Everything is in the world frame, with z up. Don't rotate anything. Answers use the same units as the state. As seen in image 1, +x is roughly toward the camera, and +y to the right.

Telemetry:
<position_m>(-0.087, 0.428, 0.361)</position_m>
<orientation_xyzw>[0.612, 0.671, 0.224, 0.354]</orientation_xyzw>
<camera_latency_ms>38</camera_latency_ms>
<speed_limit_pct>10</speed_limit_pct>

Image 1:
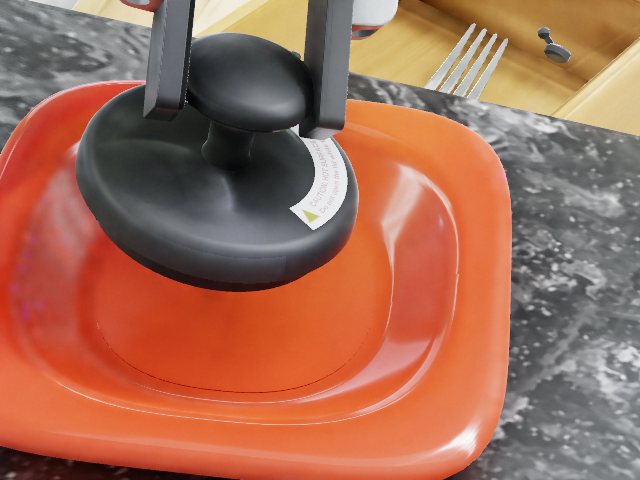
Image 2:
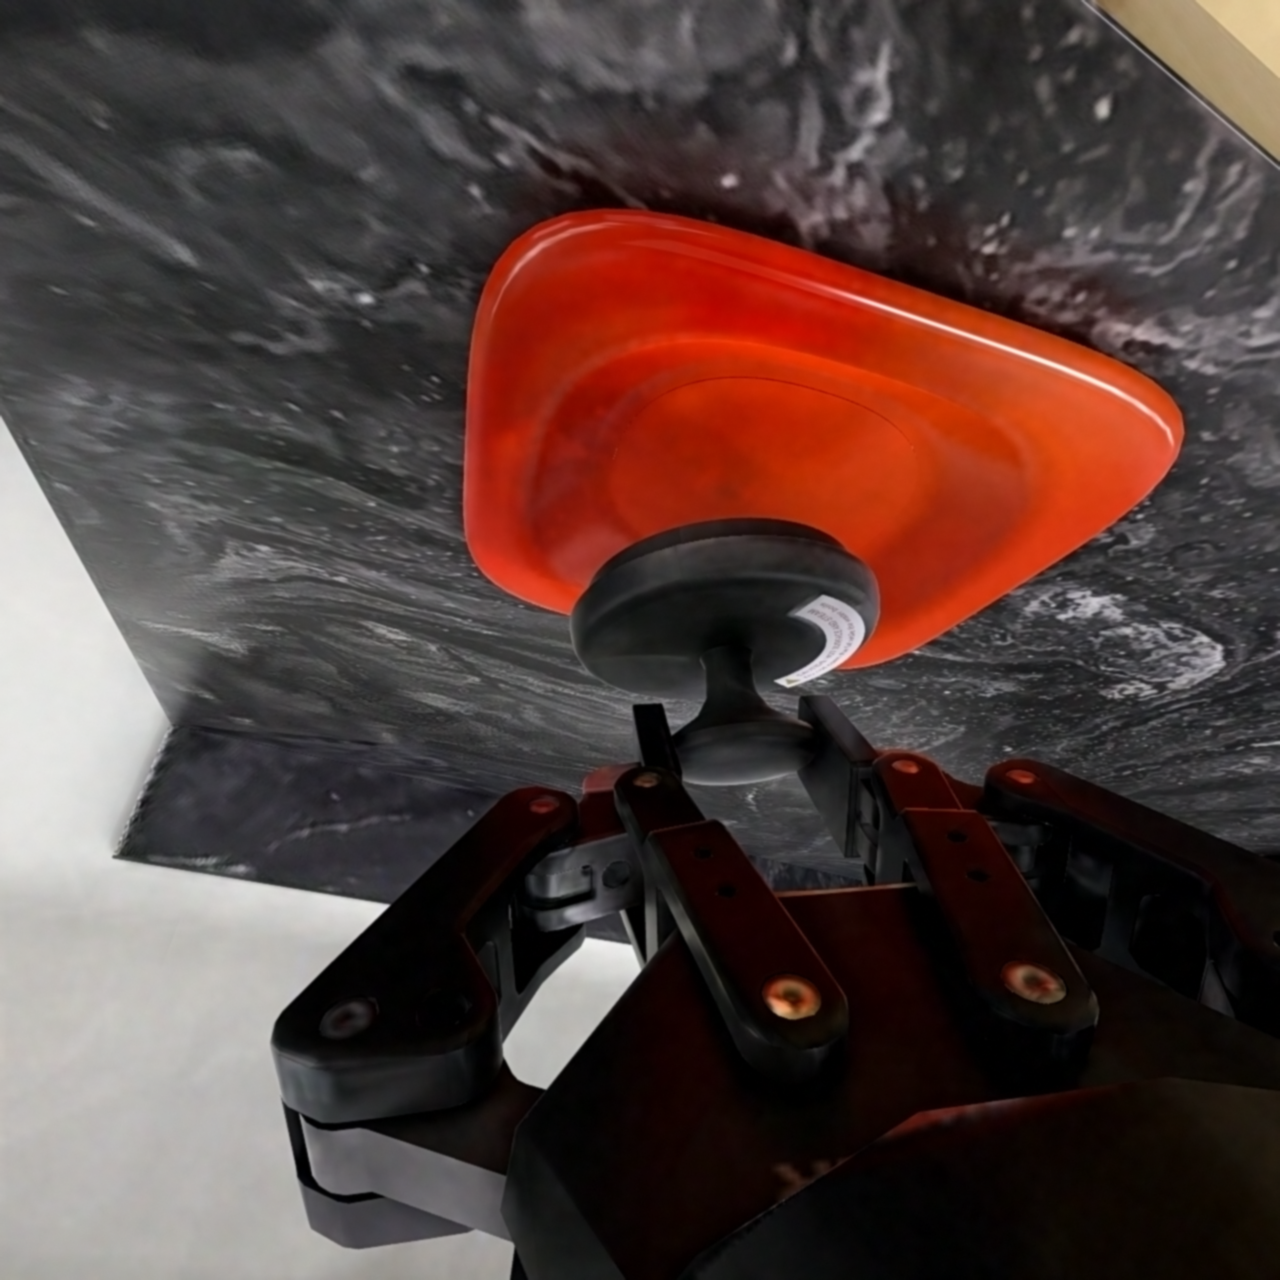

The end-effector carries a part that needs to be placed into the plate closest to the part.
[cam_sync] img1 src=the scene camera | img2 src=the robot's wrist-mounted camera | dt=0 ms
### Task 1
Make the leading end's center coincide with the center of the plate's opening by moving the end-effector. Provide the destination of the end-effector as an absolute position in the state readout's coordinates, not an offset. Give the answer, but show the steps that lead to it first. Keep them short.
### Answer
Now at (-0.087, 0.428, 0.361)
Move by (-0.001, 0.007, -0.018)
x: -0.087 - 0.001 = -0.088
y: 0.428 + 0.007 = 0.435
z: 0.361 - 0.018 = 0.343
=> (-0.088, 0.435, 0.343)
